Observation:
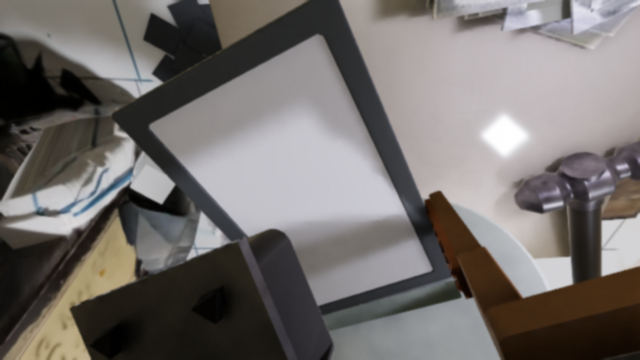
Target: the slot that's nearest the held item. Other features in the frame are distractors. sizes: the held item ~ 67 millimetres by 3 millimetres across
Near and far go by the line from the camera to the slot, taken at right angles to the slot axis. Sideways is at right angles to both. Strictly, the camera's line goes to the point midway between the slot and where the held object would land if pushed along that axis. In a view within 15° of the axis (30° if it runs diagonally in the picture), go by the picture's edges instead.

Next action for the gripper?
Move the held item 4 mm to the left and 2 mm nearer to the camera. Then slide it straight in.

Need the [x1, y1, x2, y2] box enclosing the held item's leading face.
[308, 271, 453, 320]

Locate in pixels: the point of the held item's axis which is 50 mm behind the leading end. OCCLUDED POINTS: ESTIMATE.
(324, 222)

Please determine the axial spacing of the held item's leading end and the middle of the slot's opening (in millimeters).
3 mm

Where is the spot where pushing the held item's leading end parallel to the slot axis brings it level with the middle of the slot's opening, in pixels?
(378, 301)

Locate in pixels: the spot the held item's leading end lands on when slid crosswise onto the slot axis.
(371, 306)
